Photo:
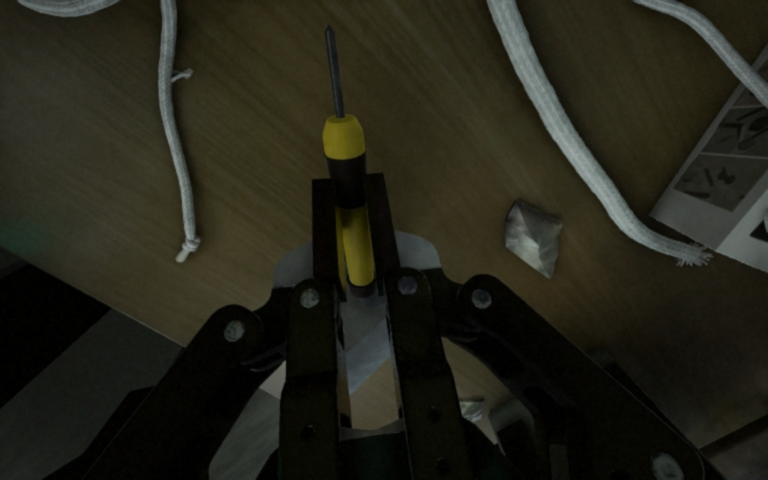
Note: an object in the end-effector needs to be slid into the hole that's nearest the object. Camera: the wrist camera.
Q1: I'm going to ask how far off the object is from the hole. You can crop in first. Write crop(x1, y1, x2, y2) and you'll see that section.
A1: crop(300, 200, 440, 340)
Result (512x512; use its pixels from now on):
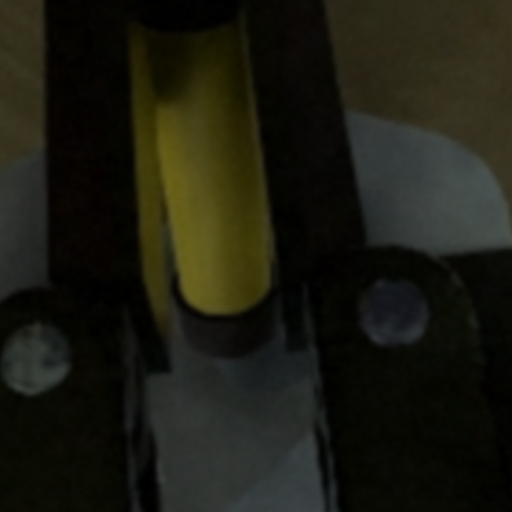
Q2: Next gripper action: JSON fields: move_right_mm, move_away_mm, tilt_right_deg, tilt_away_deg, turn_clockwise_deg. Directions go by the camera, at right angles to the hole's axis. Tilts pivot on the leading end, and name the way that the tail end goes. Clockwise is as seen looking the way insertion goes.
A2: {"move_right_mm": 4.0, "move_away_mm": 1.3, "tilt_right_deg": -6, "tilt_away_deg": -11, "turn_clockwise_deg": 0}
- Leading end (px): (232, 331)
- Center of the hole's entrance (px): (267, 341)
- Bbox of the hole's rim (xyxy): [211, 293, 323, 392]
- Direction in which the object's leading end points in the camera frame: [0.05, 0.78, 0.63]
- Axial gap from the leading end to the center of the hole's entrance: 7.2 mm
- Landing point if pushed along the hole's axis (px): (240, 358)
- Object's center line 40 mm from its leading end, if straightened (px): (172, 136)
